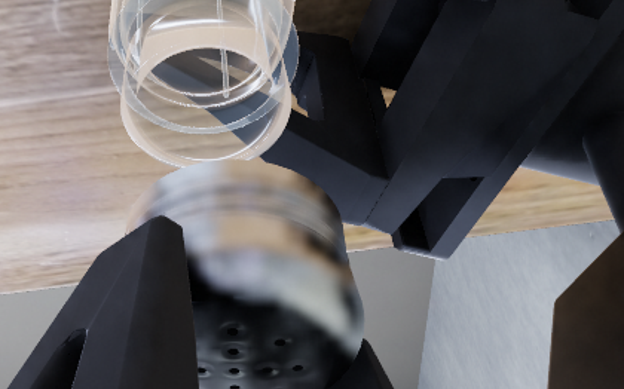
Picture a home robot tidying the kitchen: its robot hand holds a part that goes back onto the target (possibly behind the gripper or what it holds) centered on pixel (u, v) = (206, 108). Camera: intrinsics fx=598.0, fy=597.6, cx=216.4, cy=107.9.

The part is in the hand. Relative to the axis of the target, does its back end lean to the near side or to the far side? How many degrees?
Near side, 1 deg
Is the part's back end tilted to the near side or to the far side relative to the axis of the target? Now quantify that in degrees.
Near side, 1 deg
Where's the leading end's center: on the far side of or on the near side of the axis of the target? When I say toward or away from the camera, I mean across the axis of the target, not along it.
Far side
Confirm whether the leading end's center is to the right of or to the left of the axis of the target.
Right
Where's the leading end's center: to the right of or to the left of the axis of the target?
Right
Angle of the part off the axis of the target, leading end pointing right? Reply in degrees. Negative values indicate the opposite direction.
4
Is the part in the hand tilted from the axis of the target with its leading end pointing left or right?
Right
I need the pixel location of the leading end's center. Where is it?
(234, 239)
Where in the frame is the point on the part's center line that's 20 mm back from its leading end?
(234, 360)
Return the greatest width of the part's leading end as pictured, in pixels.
217 px
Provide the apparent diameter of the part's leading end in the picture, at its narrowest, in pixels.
146 px
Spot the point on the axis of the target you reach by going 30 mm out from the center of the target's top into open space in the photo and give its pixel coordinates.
(213, 243)
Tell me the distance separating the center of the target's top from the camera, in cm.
10.5 cm
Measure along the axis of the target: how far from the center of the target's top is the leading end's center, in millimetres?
22.3 mm
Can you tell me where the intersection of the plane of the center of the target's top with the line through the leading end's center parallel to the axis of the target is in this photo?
(225, 145)
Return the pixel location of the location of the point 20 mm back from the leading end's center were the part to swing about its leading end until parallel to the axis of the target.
(245, 361)
